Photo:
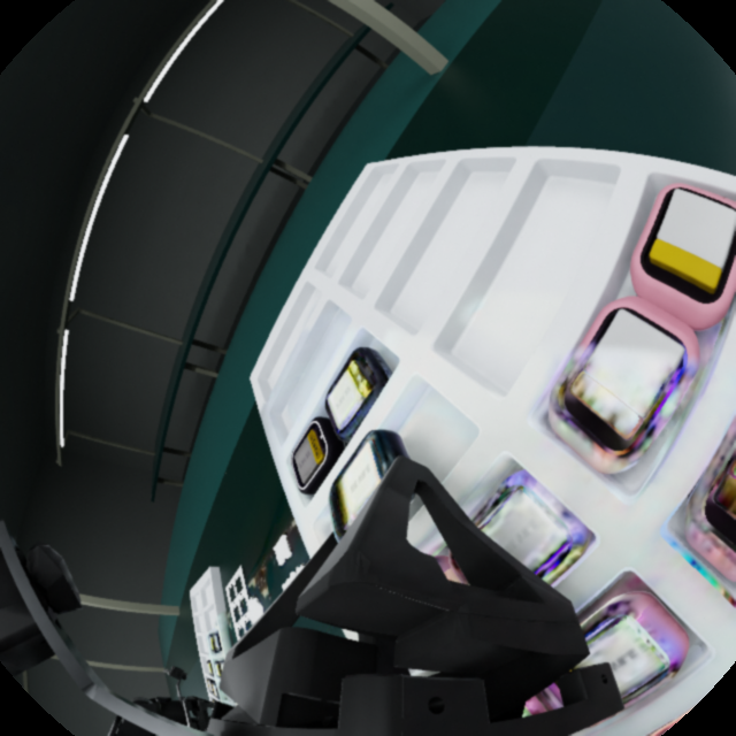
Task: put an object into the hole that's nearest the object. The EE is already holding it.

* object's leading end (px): [379, 493]
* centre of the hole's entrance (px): [375, 493]
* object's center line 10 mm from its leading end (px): [360, 488]
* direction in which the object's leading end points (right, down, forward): [0.84, 0.38, 0.39]
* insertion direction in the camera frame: [0.77, 0.26, 0.59]
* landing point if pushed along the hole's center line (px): [388, 493]
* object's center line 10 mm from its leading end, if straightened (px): [361, 492]
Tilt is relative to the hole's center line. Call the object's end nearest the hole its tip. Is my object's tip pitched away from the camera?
No.
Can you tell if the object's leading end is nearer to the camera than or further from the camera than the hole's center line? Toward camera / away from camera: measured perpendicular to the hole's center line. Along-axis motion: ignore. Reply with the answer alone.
nearer
